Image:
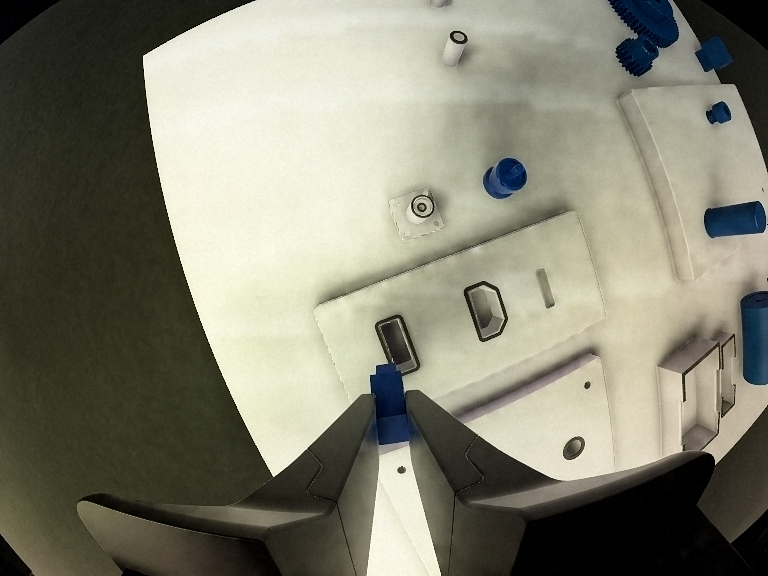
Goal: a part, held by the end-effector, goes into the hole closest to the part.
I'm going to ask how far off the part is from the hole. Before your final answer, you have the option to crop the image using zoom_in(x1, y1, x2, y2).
zoom_in(280, 300, 450, 470)
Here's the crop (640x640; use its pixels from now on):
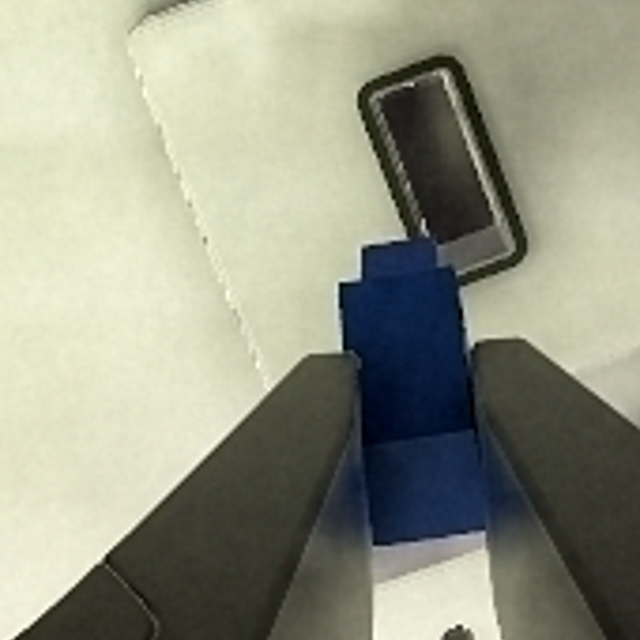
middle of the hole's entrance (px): [443, 175]
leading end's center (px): [415, 327]
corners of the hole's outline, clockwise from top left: [373, 98], [445, 71], [512, 249], [442, 276]
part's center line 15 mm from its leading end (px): [419, 414]
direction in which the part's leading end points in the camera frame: [-0.01, -0.21, 0.98]
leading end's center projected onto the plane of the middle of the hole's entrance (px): [406, 287]

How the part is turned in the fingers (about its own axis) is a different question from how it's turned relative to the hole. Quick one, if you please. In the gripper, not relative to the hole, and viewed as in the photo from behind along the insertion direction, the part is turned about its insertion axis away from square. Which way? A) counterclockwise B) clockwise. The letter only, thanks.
A

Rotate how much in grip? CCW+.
-5.6°

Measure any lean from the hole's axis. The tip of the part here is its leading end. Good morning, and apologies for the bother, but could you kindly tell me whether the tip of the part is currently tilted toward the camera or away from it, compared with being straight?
Toward

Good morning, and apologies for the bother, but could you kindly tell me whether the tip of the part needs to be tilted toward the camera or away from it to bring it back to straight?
Away

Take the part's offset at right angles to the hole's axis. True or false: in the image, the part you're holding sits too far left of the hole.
True

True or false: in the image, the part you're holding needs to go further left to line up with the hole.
False

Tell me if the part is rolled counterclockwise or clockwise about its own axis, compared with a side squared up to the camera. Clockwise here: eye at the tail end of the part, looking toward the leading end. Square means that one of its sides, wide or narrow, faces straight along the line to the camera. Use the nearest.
counterclockwise

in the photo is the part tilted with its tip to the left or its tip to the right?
right

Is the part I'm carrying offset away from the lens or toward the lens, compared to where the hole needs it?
It's offset away from the lens.

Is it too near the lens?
No

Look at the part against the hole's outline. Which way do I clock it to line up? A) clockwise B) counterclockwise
B
